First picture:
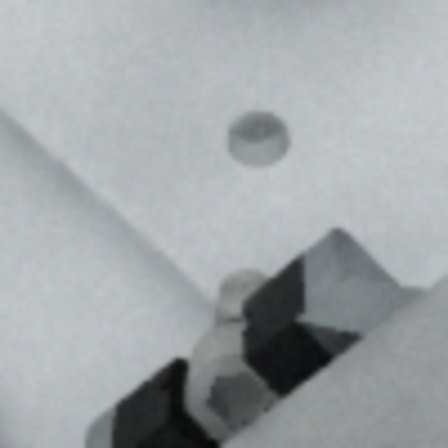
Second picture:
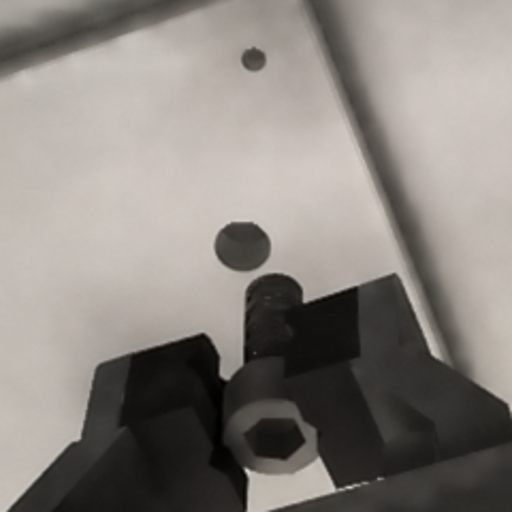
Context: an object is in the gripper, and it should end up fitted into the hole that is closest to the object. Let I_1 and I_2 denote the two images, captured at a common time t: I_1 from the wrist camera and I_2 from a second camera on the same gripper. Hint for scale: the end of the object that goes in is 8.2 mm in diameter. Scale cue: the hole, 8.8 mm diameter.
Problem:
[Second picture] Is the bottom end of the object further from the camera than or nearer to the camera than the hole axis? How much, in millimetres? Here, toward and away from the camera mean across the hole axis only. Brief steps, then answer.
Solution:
The second picture: leading end at (273, 294), hole at (242, 246)
The first picture: leading end at (248, 296), hole at (258, 141)
Let g be the gap along the axis, d the offset away from the second picture's camera, and s the offset to the right in the second picture
s ≈ 5.3 mm
In the second picture it looks 6.0 mm out along the axis: 0.49 g + 0.87 d - 0.02 s = 6.0
In the first picture it looks 20.1 mm out along the axis: 0.43 g - 0.89 d + 0.14 s = 20.1
Solving: g = 27.5 mm, d = -8.5 mm
=> Nearer, 8.5 mm
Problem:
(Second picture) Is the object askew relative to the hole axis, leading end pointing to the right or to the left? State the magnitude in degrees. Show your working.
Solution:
Leading end at (273, 294)
20 mm back along its center line: (274, 392)
If it were straight, that would be at (267, 376)
The difference has a component of 9.0 px to the right
At about 7.87 px/mm, that's 9.0 / 7.87 = 1.1 mm
Its rear end leans asin(1.1 / 20) = 3° that way, so its leading end points to the left
=> Left, 3 deg
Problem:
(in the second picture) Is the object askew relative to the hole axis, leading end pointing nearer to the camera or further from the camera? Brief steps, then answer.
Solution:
If it were straight, the object would be seen about 31° from end-on
It's seen about 38° from end-on
Its rear end leans 38 - 31 = 7° further from the camera, so its leading end points nearer to the camera
=> Nearer
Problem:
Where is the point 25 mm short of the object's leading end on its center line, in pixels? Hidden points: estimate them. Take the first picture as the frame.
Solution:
(240, 386)
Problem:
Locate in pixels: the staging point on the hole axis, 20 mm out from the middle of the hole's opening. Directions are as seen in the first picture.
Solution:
(267, 205)
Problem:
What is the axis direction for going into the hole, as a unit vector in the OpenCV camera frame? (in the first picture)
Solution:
[0.00, -0.55, 0.84]
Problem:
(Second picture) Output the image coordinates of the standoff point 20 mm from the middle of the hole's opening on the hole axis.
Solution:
(234, 313)
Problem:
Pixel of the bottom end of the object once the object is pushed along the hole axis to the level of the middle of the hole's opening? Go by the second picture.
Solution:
(281, 203)
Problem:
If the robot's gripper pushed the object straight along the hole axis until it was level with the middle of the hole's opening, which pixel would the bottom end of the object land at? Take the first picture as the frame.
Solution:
(239, 200)
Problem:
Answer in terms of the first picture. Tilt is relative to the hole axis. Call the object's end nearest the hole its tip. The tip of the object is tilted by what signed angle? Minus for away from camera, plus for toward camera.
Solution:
-6°
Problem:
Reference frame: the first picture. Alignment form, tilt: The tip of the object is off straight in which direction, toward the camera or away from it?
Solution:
The tip is off straight by 6° away from the camera.
